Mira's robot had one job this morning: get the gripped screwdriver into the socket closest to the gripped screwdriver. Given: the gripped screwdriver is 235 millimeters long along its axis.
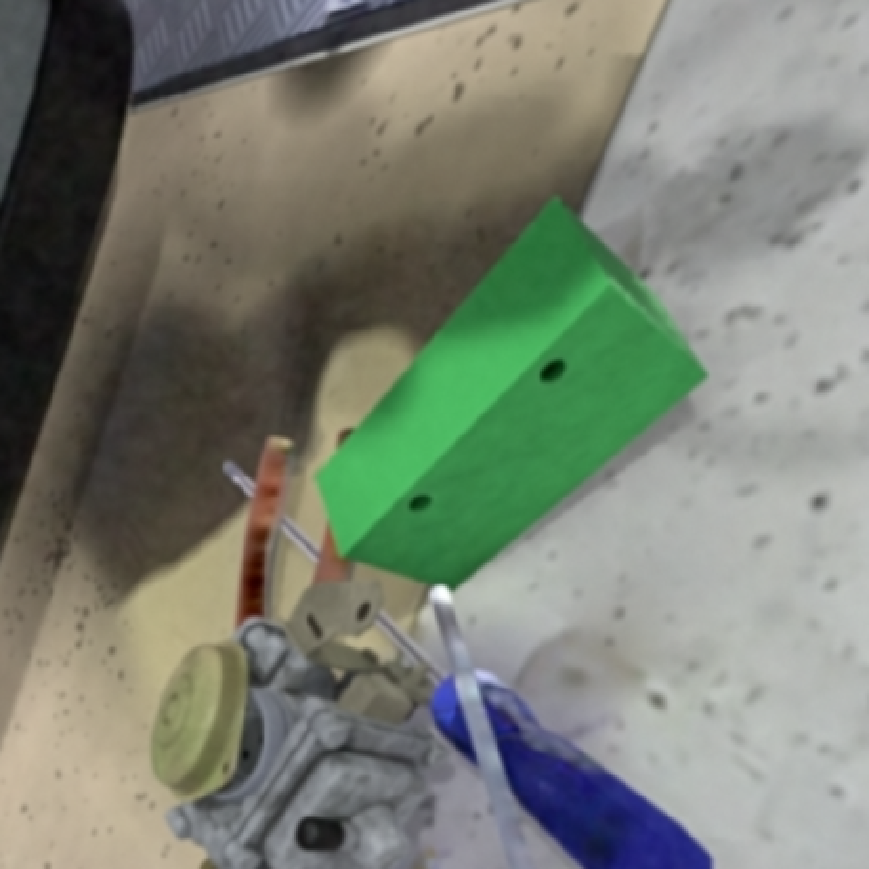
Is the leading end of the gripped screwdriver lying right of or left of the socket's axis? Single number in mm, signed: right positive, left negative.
-4.1

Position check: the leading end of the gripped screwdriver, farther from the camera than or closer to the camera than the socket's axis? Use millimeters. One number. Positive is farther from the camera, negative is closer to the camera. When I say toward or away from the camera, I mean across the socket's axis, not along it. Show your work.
Leading end at [438, 590], socket at [419, 503]
Gap along the axis ≈ 25.9 mm
Pushed straight in, it lands at [413, 523]
Its miss has a component of 16.5 px farther from the camera
Scale that way ≈ 2.06 px/mm
Offset = 16.5 / 2.06 = 8.0 mm
Answer: +8.0

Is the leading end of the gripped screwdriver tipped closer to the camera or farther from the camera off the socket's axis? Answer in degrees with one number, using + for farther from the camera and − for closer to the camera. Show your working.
Leading end at [438, 590]
50 mm back along its center line: [477, 733]
If it were straight, that would be at [493, 740]
The difference has a component of 9.8 px closer to the camera
At about 1.32 px/mm, that's 9.8 / 1.32 = 7.4 mm
Its back end leans asin(7.4 / 50) = 9° that way, so its leading end points farther from the camera
Answer: +9

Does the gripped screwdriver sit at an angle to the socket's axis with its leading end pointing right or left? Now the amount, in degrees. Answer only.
Right, 4°

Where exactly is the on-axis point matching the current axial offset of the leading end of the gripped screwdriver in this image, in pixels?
[446, 571]
